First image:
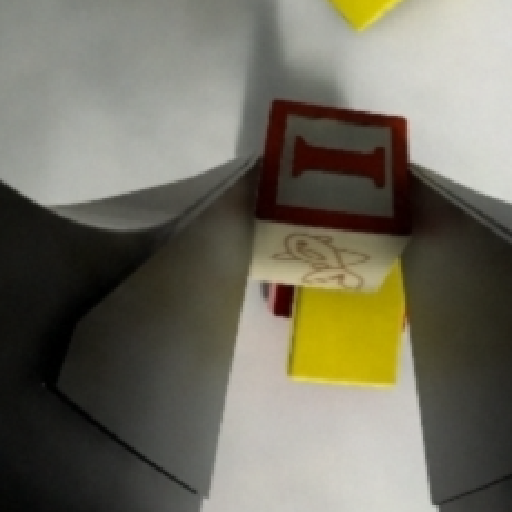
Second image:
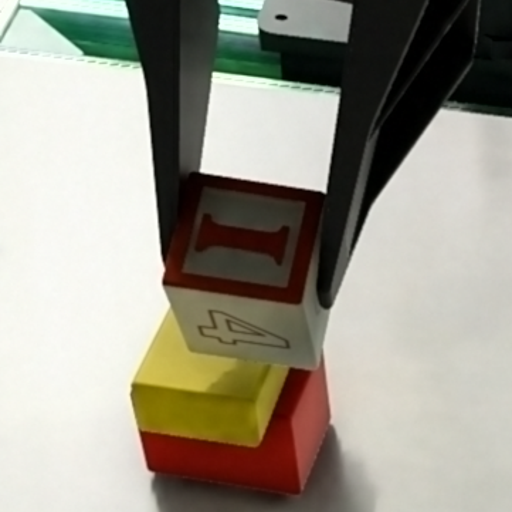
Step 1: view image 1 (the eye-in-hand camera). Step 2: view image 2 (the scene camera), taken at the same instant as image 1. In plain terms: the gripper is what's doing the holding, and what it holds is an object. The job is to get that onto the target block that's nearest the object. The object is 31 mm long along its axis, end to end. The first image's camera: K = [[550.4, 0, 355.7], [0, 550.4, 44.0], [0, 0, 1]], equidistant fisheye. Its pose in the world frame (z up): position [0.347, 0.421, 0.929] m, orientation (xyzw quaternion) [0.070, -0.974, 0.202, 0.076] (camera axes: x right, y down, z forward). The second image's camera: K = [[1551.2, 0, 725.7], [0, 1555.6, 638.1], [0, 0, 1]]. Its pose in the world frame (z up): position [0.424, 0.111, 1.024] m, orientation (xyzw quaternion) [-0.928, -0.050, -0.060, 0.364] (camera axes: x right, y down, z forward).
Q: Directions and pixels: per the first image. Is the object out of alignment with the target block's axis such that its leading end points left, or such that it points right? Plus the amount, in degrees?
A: Left, 2 degrees
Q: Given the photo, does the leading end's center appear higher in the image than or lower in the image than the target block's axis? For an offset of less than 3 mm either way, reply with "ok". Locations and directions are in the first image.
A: Higher
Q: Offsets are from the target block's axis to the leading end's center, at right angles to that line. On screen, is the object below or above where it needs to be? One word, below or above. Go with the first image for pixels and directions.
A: above
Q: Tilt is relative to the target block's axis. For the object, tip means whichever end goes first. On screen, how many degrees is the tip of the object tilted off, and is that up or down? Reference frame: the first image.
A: 23°, down
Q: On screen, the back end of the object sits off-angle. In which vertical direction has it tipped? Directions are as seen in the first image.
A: Up
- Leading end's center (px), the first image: [317, 232]
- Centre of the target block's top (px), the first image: [355, 275]
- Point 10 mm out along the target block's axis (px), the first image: [362, 276]
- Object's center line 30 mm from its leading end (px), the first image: [337, 166]
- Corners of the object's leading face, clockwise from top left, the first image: [262, 173], [377, 188], [377, 294], [247, 280]
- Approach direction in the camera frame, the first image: [-0.18, 0.38, 0.91]
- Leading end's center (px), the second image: [265, 308]
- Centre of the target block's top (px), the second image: [227, 314]
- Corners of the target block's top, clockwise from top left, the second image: [201, 237], [314, 254], [255, 400], [128, 381]
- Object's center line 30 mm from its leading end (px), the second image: [245, 235]
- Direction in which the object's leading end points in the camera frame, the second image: [-0.13, 0.33, 0.94]
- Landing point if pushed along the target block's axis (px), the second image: [268, 345]
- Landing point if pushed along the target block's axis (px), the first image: [312, 234]
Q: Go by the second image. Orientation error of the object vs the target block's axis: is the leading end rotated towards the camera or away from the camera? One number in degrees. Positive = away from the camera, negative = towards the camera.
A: 22
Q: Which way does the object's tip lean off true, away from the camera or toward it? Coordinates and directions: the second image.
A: Away
